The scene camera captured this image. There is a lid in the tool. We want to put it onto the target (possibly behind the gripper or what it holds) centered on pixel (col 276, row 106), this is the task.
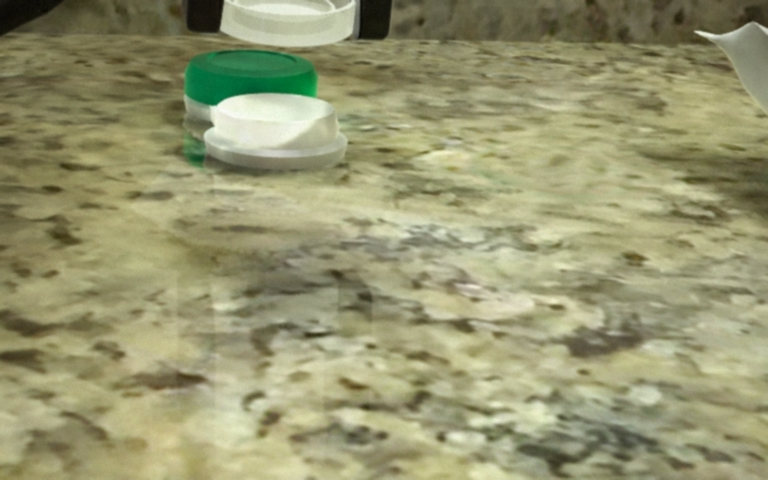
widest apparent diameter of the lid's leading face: 141 px
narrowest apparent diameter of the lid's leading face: 44 px
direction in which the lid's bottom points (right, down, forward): [-0.09, 0.90, 0.44]
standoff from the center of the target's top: 19.3 mm
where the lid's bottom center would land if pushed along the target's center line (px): [279, 108]
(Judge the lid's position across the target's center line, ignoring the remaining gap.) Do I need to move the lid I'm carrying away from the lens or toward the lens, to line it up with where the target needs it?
I need to move it away from the lens.
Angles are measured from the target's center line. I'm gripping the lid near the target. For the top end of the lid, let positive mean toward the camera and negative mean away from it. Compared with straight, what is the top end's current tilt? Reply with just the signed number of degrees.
6
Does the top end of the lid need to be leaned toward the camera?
No
